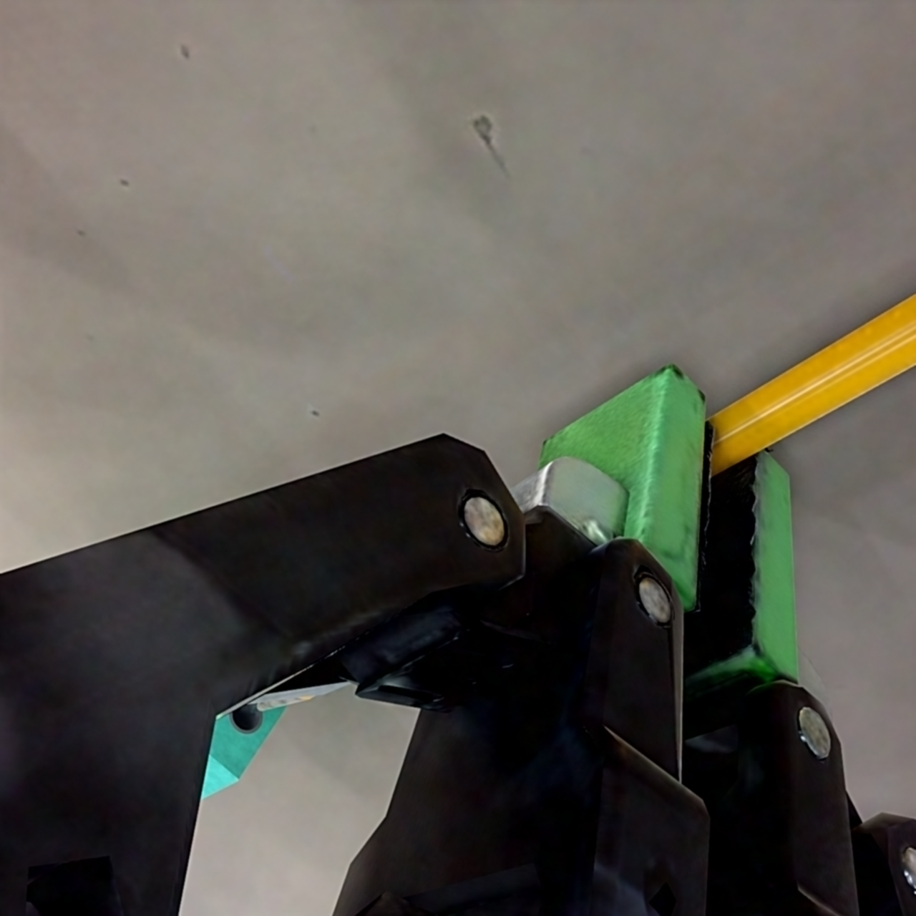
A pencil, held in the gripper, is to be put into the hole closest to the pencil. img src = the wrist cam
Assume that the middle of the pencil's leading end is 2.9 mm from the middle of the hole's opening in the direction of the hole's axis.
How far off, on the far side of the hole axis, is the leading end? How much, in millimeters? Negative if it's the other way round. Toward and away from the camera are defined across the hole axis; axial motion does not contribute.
-0.3
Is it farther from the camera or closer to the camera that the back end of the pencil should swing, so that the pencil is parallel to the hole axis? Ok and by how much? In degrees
closer, 4 degrees
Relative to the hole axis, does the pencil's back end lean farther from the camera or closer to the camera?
farther
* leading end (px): (251, 712)
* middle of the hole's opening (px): (246, 715)
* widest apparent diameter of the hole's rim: 30 px
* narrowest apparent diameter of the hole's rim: 27 px
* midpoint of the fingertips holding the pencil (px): (669, 463)
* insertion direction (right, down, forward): [-0.60, 0.44, 0.66]
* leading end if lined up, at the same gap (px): (252, 711)
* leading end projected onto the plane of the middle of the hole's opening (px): (244, 715)
